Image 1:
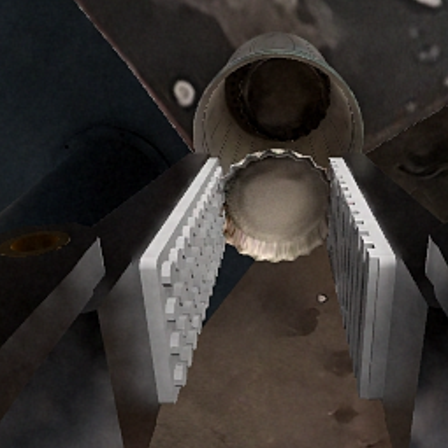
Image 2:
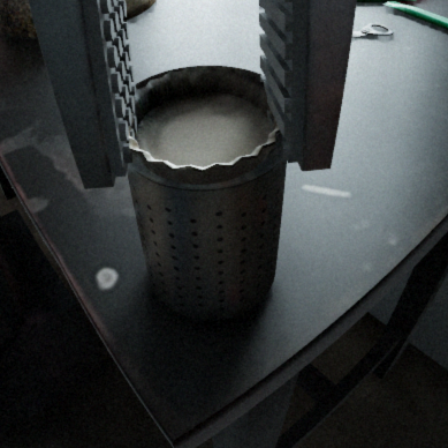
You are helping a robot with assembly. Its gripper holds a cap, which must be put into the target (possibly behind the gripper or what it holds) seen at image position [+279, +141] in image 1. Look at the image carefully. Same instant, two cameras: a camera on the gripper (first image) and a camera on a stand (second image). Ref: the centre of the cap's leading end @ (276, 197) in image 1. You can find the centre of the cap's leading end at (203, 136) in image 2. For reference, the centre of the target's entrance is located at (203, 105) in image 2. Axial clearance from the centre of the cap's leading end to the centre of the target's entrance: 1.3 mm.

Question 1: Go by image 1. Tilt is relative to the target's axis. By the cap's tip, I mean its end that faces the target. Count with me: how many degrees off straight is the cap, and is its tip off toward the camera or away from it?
5.1 degrees, toward the camera.
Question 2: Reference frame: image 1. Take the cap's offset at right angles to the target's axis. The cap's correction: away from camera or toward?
Toward the camera.
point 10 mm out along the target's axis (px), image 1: (279, 156)
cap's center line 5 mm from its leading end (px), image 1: (276, 208)
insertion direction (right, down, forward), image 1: [-0.04, -0.49, 0.87]
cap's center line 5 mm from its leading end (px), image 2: (201, 114)
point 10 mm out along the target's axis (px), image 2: (201, 61)
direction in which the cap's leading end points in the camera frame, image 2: [0.03, 0.75, 0.66]
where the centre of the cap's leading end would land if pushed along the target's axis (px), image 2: (203, 143)
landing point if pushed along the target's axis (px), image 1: (276, 195)
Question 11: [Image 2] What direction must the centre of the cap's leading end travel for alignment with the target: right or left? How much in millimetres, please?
0 mm
